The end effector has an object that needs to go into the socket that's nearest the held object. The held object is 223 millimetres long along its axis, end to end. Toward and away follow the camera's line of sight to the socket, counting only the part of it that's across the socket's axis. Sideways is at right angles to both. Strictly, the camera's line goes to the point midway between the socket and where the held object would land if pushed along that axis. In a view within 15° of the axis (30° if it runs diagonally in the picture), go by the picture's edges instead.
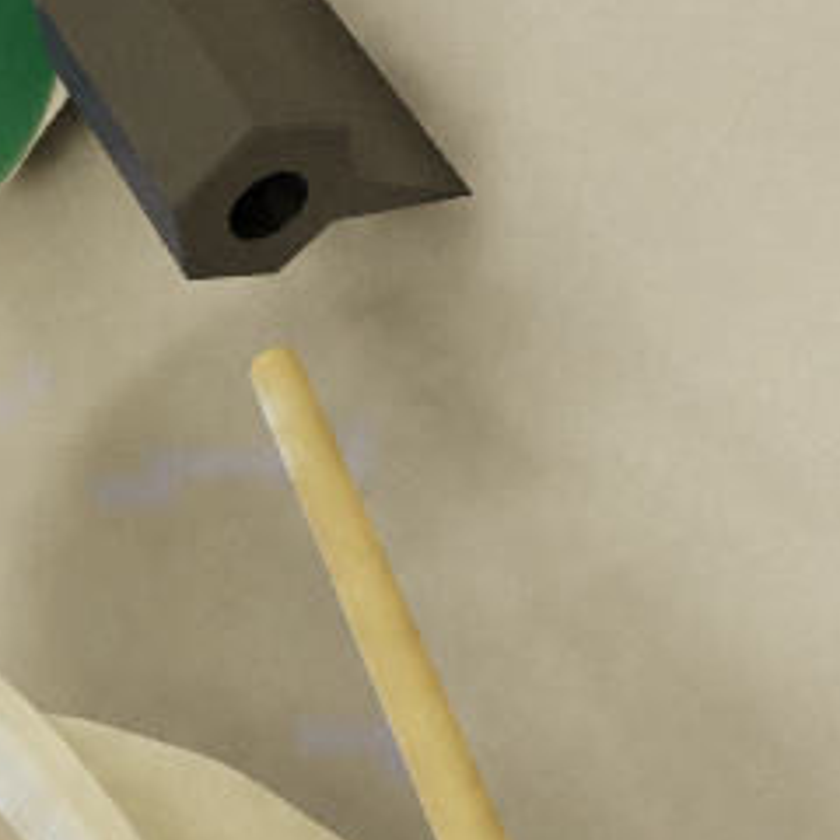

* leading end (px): (274, 364)
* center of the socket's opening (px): (268, 206)
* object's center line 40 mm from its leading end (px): (421, 717)
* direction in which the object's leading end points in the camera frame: [-0.21, -0.73, 0.65]
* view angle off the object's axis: 42.8°
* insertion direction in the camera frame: [-0.42, -0.78, 0.46]
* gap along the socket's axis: 12.8 mm
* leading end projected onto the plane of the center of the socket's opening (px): (207, 261)
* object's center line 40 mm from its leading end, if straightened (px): (517, 741)

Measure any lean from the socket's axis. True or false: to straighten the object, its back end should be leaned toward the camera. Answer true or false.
false

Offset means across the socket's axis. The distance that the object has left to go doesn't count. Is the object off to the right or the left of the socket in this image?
The left

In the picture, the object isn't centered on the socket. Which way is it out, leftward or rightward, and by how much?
Leftward, 7.0 mm

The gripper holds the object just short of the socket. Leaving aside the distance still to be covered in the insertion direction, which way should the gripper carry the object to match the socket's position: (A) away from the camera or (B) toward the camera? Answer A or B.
B

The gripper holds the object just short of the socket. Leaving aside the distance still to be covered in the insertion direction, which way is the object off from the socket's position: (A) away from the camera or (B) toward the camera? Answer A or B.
A

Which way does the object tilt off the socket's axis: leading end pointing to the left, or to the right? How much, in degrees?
right, 6.5°
